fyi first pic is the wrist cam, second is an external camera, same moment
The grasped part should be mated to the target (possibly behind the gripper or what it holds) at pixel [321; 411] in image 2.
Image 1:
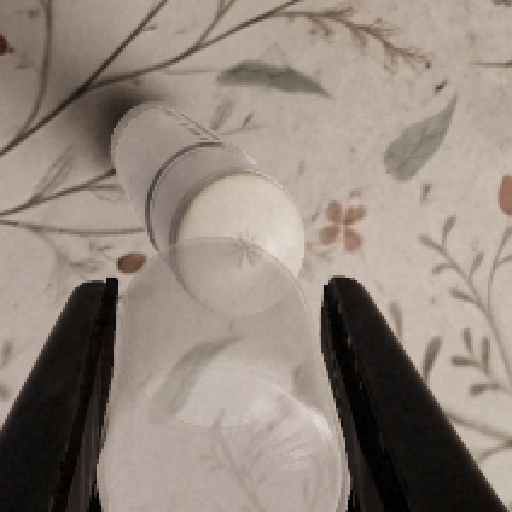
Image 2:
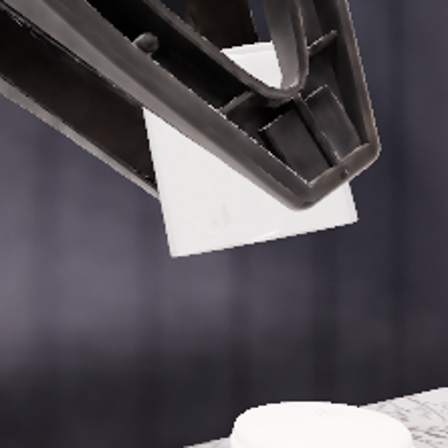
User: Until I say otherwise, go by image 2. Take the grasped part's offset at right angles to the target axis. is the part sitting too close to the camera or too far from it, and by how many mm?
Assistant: too far from the camera, 7.8 mm
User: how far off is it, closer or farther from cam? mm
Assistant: farther, 7.8 mm
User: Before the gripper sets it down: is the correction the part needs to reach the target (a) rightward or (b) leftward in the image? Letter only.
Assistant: a
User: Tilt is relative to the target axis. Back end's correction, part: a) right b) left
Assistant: a
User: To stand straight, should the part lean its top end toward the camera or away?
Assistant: toward
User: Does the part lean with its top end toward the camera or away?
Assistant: away
